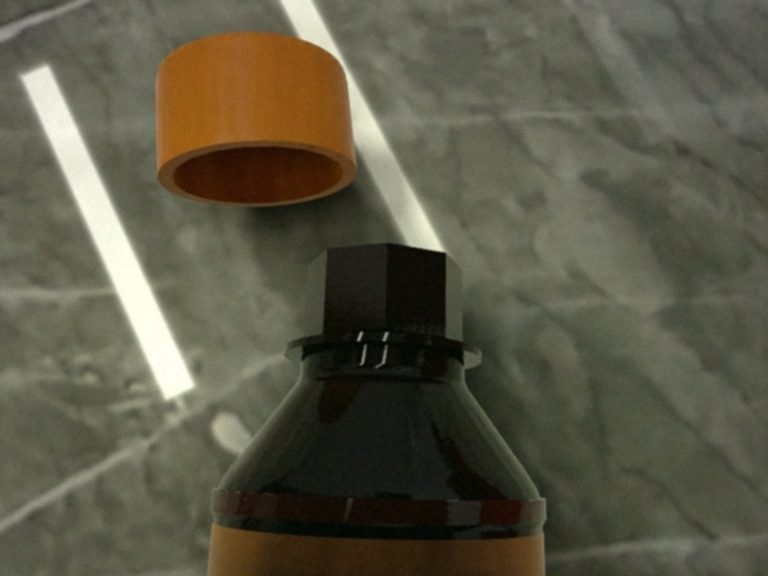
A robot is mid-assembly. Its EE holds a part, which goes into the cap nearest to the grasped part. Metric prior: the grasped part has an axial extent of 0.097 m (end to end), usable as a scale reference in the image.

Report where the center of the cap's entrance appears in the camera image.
(260, 178)

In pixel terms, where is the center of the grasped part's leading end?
(385, 266)

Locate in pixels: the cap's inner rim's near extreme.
(248, 146)

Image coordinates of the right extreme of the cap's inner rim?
(344, 172)

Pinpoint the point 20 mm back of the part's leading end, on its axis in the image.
(381, 401)

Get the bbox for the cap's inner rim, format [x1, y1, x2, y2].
[171, 146, 342, 203]

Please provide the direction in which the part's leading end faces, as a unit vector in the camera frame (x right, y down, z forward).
[0.03, -0.96, 0.27]

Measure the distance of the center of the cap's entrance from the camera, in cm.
9.8 cm

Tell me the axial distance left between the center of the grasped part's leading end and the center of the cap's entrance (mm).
13.7

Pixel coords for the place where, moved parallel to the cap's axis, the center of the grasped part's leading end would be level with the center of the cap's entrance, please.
(377, 178)

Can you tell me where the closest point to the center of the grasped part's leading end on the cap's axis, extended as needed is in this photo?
(265, 270)

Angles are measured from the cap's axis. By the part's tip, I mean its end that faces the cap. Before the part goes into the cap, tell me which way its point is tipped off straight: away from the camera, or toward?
Away

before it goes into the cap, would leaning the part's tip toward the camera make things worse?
no

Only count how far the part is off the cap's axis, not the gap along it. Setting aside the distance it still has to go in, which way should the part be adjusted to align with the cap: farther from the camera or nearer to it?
Nearer

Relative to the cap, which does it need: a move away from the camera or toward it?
toward

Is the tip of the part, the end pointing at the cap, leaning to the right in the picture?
Yes

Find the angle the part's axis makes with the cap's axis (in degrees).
10
